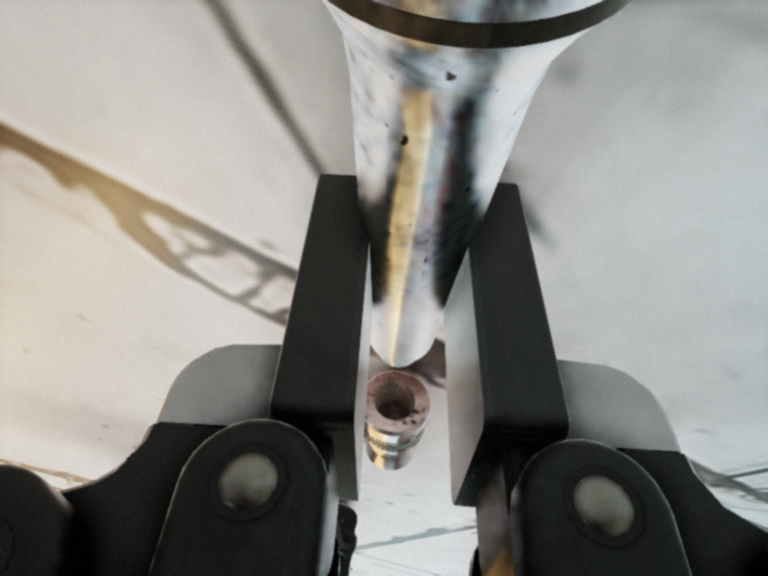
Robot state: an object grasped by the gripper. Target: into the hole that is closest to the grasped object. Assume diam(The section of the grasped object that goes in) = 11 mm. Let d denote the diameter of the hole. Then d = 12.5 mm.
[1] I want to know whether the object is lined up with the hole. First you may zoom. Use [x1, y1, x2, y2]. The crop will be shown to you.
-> [240, 170, 580, 510]
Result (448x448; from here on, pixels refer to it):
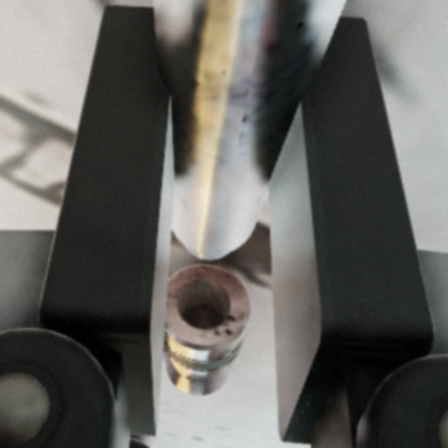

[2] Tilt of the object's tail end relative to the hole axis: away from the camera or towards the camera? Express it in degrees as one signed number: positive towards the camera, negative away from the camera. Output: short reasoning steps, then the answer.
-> If it were straight, the object would be seen about 31° from end-on
It's seen about 15° from end-on
Its tail end leans 31 - 15 = 16° towards the camera, so its leading end points away from the camera
Answer: +16

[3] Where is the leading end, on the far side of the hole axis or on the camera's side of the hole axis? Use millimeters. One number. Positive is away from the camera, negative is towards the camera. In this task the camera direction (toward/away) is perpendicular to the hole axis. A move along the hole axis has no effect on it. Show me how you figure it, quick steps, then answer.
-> Leading end at (209, 231), hole at (204, 303)
Gap along the axis ≈ 34.5 mm
Pushed straight in, it lands at (202, 309)
Its miss has a component of 6.0 px towards the camera
Scale that way ≈ 3.99 px/mm
Offset = 6.0 / 3.99 = 1.5 mm
Answer: -1.5
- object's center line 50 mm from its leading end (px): (225, 125)
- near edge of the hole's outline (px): (201, 329)
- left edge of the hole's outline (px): (177, 301)
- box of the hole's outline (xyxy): [177, 279, 230, 329]
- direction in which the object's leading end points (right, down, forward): [-0.01, 0.36, 0.93]
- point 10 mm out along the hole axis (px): (205, 284)
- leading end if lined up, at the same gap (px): (211, 225)
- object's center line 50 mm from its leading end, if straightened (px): (227, 29)
